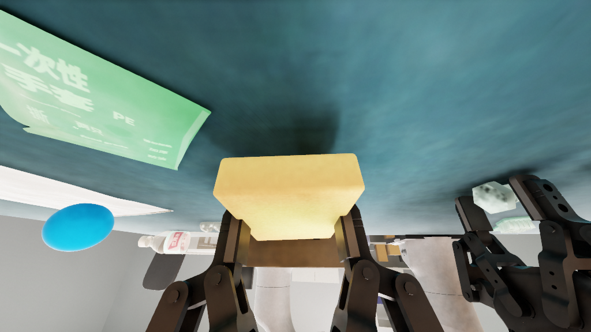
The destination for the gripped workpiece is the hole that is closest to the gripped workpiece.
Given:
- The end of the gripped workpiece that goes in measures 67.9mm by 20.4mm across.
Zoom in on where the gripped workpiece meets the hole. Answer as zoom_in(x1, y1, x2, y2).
zoom_in(230, 150, 380, 300)
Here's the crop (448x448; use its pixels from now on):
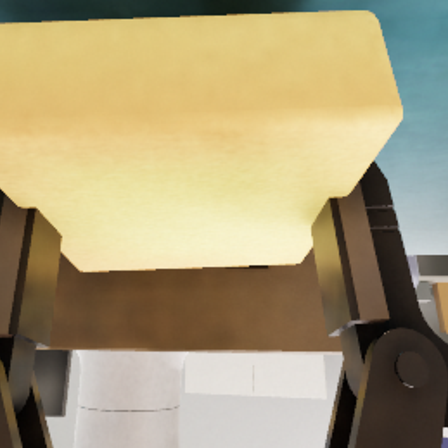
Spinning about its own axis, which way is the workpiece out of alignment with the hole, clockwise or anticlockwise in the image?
It's out anticlockwise.
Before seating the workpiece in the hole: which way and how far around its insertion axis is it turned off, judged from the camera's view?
counterclockwise 3°
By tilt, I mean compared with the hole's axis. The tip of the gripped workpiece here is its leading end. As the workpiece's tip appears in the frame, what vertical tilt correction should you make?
Tip tilted up
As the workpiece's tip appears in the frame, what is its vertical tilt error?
Tip tilted down
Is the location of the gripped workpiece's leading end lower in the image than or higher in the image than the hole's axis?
lower
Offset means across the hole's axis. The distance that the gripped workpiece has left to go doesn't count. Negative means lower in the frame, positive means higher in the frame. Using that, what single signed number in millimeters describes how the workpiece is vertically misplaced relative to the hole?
-5.6 mm
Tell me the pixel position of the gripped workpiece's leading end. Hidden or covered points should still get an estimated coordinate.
(189, 234)
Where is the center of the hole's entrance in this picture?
(175, 230)
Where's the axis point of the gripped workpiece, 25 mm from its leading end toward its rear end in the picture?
(185, 210)
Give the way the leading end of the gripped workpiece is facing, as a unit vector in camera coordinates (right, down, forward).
[0.03, 0.55, 0.83]
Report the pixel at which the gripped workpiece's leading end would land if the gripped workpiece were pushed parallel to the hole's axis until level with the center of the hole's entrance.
(193, 247)
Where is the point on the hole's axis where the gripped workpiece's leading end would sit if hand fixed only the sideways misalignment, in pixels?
(169, 215)
